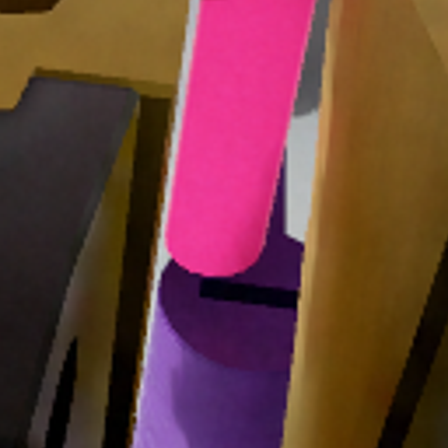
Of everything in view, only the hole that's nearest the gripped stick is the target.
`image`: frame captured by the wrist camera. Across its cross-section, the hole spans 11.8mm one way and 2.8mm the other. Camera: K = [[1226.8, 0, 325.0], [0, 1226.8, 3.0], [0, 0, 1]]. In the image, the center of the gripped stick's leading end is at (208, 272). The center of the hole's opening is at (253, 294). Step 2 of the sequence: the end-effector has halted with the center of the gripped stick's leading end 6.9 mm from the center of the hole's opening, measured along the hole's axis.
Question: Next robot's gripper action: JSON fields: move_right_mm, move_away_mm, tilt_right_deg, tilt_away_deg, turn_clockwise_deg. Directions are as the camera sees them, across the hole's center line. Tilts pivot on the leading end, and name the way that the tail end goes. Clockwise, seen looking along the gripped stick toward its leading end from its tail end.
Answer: {"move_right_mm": 5.2, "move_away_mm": 4.4, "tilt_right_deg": 0, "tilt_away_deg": -2, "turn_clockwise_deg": 0}
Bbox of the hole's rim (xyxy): [199, 278, 306, 311]
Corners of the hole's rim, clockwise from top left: (201, 278), (306, 291), (306, 311), (199, 297)
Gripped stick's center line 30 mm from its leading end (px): (250, 39)
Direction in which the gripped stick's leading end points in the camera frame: [-0.18, 0.82, 0.54]
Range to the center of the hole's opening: 13.9 cm
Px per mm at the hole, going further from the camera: 7.0
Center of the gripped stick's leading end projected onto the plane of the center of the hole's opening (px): (199, 316)
